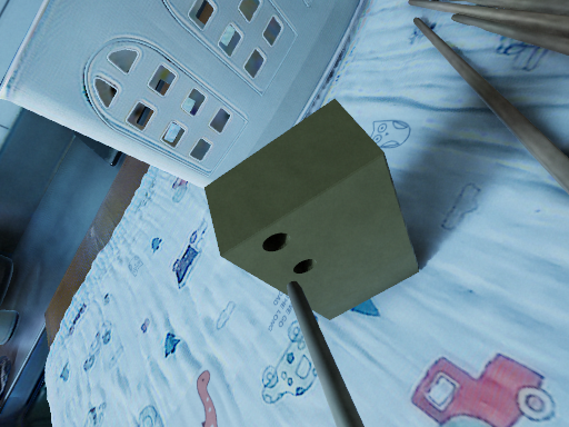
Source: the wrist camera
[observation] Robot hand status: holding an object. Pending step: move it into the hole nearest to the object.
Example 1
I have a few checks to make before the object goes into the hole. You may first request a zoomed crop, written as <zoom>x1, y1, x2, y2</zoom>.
<zoom>190, 180, 420, 410</zoom>
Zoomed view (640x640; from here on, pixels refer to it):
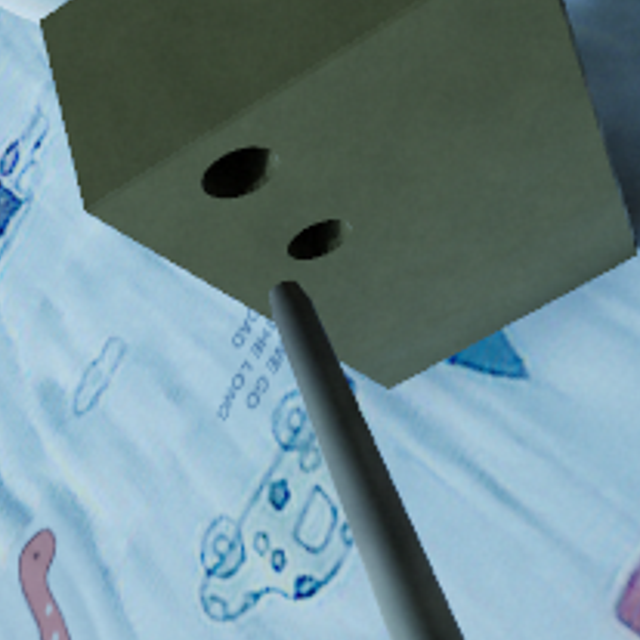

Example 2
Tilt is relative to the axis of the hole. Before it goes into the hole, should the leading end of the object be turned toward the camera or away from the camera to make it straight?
toward

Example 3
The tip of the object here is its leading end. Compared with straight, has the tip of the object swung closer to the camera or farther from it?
farther

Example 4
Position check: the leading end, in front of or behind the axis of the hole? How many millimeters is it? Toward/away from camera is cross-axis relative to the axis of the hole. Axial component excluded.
1 mm behind

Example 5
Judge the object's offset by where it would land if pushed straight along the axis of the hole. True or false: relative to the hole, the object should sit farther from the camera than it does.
False
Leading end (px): (283, 289)
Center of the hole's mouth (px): (240, 173)
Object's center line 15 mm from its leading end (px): (353, 458)
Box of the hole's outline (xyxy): [201, 146, 278, 198]
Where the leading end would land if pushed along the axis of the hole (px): (240, 178)
